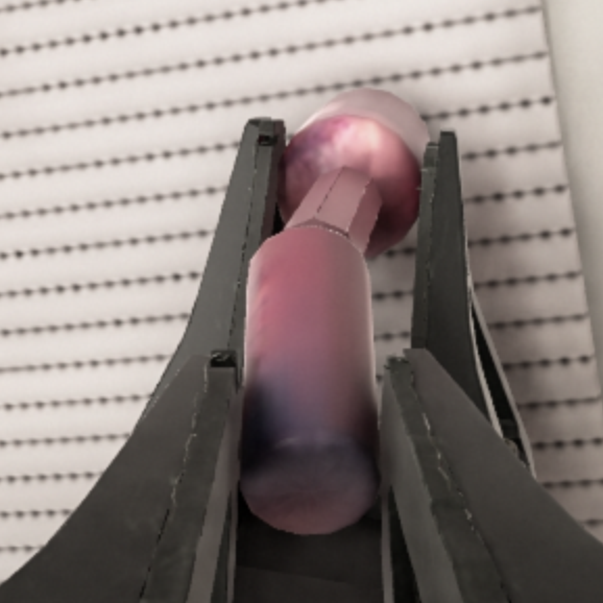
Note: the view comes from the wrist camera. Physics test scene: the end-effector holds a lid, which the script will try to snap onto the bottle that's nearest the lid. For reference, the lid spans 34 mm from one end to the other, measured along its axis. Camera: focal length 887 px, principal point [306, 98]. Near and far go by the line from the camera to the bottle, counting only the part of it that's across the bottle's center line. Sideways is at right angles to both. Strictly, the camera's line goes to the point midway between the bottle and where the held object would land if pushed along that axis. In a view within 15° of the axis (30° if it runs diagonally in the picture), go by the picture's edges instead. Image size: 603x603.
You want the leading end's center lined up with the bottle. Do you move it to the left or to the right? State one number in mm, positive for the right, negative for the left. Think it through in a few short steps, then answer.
Leading end at [308, 273], bottle at [315, 261]
Gap along the axis ≈ 5.3 mm
Pushed straight on, it lands at [314, 259]
Its miss has a component of 1.8 px to the left
Scale that way ≈ 7.27 px/mm
Offset = 1.8 / 7.27 = 0.2 mm
Final answer: 0.2
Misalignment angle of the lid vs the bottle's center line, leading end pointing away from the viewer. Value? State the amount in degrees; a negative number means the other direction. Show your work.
Leading end at [308, 273]
30 mm back along its center line: [310, 461]
If it were straight, that would be at [255, 382]
The difference has a component of 56.0 px away from the viewer
At about 8.87 px/mm, that's 56.0 / 8.87 = 6.3 mm
Its back end leans asin(6.3 / 30) = 12° that way, so its leading end points toward the viewer
Final answer: -12
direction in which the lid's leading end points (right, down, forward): [0.00, -0.47, 0.88]
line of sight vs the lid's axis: 39°
